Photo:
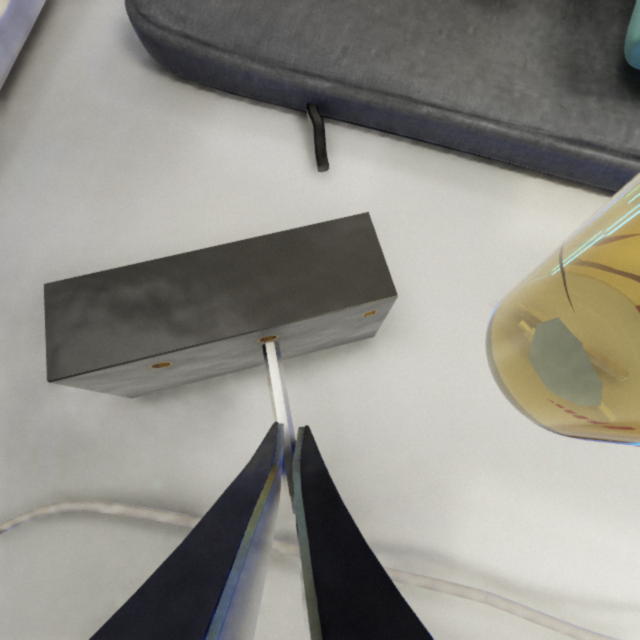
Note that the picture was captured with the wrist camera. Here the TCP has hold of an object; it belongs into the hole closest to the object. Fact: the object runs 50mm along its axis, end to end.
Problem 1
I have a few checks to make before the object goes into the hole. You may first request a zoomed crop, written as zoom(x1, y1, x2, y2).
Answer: zoom(210, 300, 340, 430)
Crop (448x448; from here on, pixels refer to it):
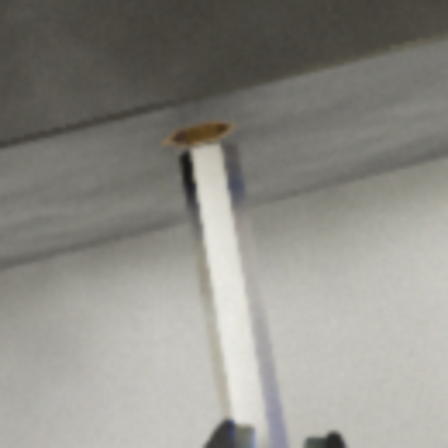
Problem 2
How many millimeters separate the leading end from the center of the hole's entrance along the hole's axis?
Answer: 2.6 mm
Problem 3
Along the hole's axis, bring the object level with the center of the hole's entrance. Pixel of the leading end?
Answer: [202, 124]
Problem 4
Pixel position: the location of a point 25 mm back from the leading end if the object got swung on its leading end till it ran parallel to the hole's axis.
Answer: [268, 418]
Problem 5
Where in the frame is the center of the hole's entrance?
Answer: [200, 133]
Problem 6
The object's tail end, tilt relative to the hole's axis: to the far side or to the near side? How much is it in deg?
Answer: near side, 0.1 degrees
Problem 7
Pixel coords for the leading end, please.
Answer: [208, 150]
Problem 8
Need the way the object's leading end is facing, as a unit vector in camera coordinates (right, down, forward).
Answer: [-0.20, -0.93, 0.30]
